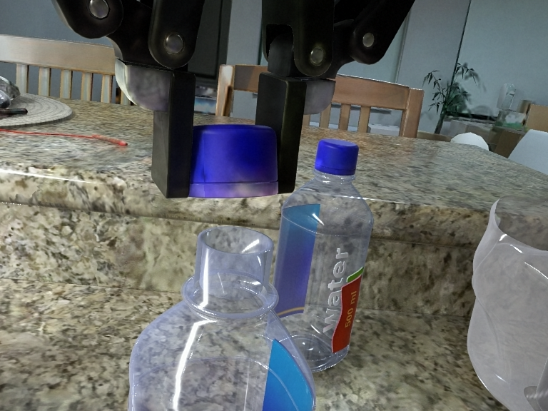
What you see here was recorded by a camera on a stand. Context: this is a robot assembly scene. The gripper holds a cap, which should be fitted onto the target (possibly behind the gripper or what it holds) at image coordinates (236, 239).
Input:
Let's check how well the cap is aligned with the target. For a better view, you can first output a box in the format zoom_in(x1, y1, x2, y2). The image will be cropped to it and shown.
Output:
zoom_in(120, 100, 310, 290)
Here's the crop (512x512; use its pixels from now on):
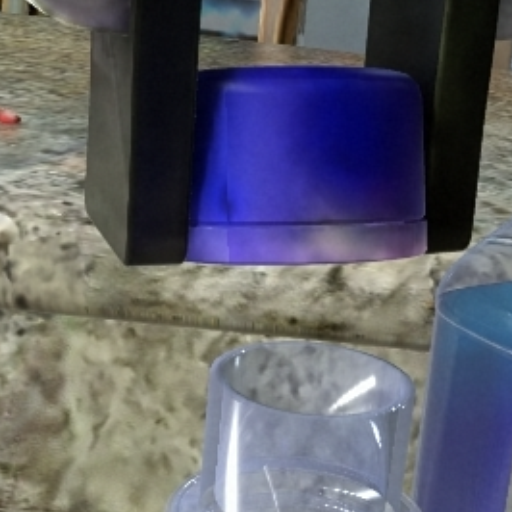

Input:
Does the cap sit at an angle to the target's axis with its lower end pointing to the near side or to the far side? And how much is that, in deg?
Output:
Near side, 12°

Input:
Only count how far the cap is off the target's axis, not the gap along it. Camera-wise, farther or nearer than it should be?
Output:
Farther

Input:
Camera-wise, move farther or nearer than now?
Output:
Nearer

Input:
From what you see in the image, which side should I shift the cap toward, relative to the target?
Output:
The right

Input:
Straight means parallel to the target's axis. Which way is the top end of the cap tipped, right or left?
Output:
It's tipped left.

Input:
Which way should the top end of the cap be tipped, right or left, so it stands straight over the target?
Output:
It should be tipped right.

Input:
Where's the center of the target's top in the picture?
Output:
(313, 377)

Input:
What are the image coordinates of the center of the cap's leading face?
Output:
(297, 254)

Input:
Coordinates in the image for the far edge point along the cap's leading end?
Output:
(302, 245)

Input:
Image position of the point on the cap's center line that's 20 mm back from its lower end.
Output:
(294, 85)

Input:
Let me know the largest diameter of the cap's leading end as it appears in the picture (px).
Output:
260 px

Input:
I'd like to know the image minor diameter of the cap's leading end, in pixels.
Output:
20 px

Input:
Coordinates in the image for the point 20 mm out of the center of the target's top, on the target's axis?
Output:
(329, 220)

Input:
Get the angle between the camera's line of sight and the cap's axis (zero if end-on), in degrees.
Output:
86°

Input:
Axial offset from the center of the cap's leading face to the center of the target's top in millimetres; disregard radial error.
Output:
15 mm

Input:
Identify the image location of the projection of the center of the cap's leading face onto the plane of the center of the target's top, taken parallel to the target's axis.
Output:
(286, 370)
